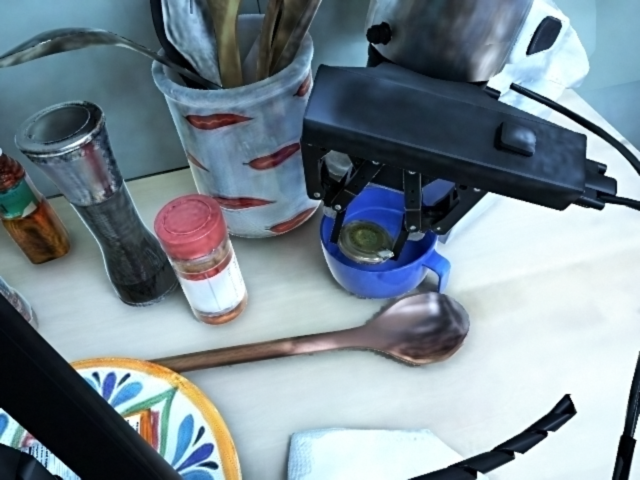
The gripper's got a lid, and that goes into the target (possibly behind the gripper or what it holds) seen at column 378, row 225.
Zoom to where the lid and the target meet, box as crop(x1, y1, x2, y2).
crop(200, 140, 470, 410)
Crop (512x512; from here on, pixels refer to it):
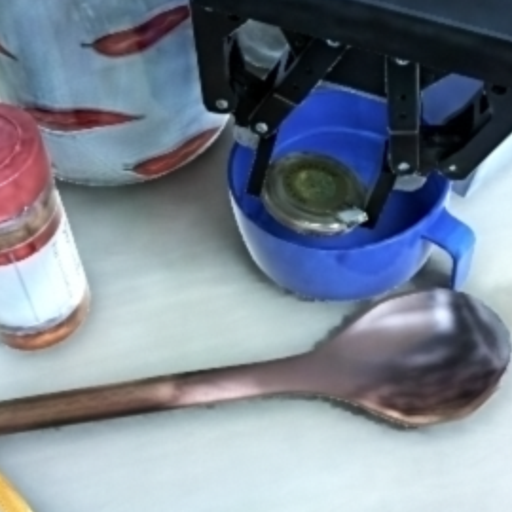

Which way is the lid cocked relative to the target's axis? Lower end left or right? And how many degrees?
14° left

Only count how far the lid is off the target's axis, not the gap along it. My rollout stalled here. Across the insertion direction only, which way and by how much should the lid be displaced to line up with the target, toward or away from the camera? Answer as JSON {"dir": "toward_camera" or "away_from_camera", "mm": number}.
{"dir": "away_from_camera", "mm": 33.8}

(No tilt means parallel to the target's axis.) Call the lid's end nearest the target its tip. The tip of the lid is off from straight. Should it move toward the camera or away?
away
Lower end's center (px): (313, 196)
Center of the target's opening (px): (338, 162)
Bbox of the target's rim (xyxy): [233, 90, 446, 245]
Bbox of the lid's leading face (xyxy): [259, 158, 366, 237]
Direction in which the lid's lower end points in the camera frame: [-0.15, 0.70, 0.70]
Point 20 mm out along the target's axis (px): (337, 133)
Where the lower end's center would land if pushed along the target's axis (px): (314, 217)
